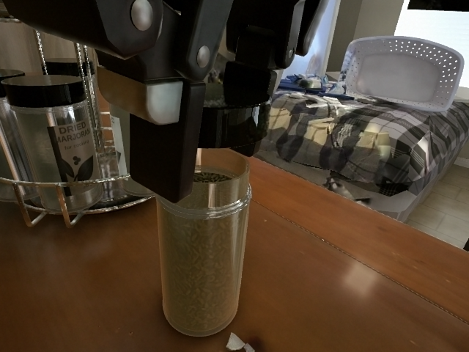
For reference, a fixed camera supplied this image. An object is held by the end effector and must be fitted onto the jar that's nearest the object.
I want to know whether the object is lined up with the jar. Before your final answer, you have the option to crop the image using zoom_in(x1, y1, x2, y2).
zoom_in(90, 40, 270, 220)
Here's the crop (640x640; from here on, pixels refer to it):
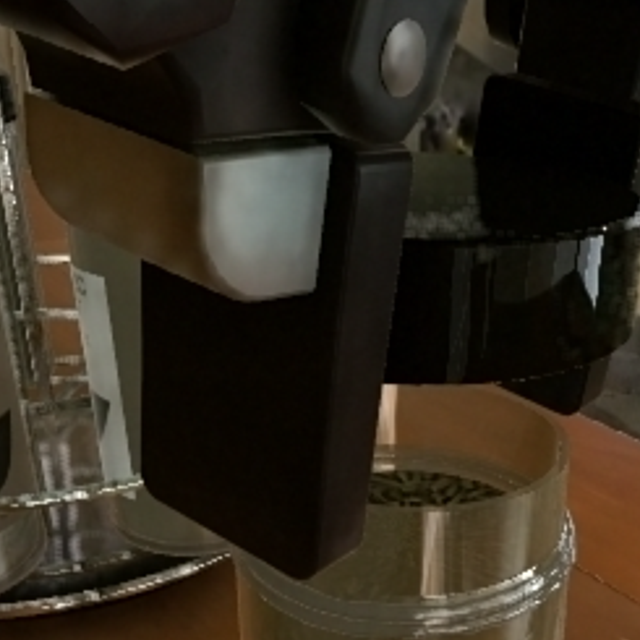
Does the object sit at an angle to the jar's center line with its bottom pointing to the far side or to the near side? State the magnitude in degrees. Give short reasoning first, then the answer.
Bottom at (423, 308)
10 mm back along its center line: (424, 212)
If it were straight, that would be at (426, 212)
The difference has a component of 0.2 px to the near side
At about 2.04 px/mm, that's 0.2 / 2.04 = 0.1 mm
Its back end leans asin(0.1 / 10) = 1° that way, so its bottom points to the far side
Final answer: far side, 1°
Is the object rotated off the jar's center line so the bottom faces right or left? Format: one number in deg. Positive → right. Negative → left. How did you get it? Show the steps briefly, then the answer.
Bottom at (423, 308)
10 mm back along its center line: (424, 212)
If it were straight, that would be at (426, 212)
The difference has a component of 2.3 px left
At about 9.92 px/mm, that's 2.3 / 9.92 = 0.2 mm
Its back end leans asin(0.2 / 10) = 1° that way, so its bottom points right
Final answer: 1
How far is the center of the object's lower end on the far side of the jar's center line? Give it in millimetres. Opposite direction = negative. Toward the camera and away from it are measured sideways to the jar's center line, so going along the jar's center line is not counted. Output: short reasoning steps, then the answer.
Bottom at (423, 308), jar at (409, 434)
Gap along the axis ≈ 18.2 mm
Pushed straight on, it lands at (419, 463)
Its miss has a component of 28.5 px to the near side
Scale that way ≈ 3.57 px/mm
Offset = 28.5 / 3.57 = 8.0 mm
Final answer: -8.0
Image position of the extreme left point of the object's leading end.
(207, 303)
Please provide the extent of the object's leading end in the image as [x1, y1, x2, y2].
[204, 254, 635, 387]
